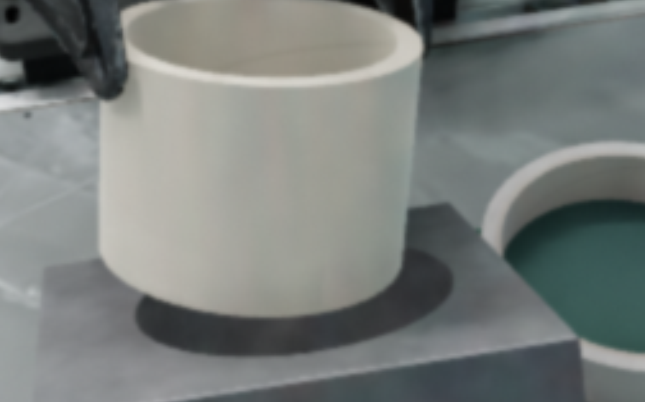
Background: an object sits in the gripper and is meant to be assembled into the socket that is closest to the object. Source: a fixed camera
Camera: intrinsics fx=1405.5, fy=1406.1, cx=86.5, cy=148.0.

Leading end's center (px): (249, 245)
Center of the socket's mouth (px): (291, 293)
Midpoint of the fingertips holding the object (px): (270, 76)
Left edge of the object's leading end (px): (98, 240)
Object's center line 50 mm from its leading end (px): (258, 66)
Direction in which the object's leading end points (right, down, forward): [-0.01, 0.93, 0.37]
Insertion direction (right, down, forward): [0.16, 0.96, 0.23]
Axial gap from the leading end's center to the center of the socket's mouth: 12 mm
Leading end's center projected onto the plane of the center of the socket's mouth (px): (255, 287)
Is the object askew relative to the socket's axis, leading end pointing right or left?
Left
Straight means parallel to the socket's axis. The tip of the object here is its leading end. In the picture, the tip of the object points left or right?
left
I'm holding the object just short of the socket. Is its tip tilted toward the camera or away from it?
Away from the camera.
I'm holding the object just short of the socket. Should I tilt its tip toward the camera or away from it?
Toward the camera.
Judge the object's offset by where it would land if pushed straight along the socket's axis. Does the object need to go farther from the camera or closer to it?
Closer to the camera, by 8 mm.
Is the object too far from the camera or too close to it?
Too far from the camera, by 8 mm.
